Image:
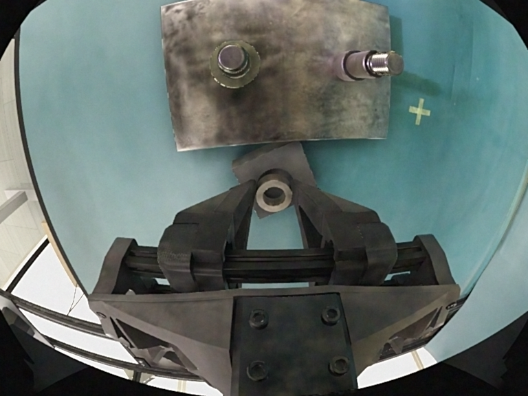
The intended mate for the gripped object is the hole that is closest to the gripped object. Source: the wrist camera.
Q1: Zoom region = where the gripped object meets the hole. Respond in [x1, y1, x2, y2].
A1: [210, 130, 310, 230]
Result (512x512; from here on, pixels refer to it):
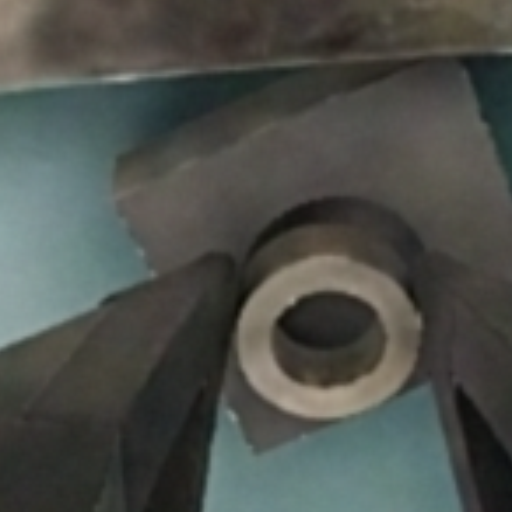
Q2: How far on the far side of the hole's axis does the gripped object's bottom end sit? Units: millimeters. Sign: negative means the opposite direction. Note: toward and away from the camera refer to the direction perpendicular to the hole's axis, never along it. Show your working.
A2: Leading end at (325, 303), hole at (336, 286)
Gap along the axis ≈ 5.6 mm
Pushed straight in, it lands at (320, 286)
Its miss has a component of 4.2 px towards the camera
Scale that way ≈ 6.19 px/mm
Offset = 4.2 / 6.19 = 0.7 mm
So: -0.7
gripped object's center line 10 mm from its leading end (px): (328, 339)
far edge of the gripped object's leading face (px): (345, 376)
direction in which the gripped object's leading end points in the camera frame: [-0.01, -0.51, 0.86]
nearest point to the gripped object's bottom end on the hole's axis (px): (340, 303)
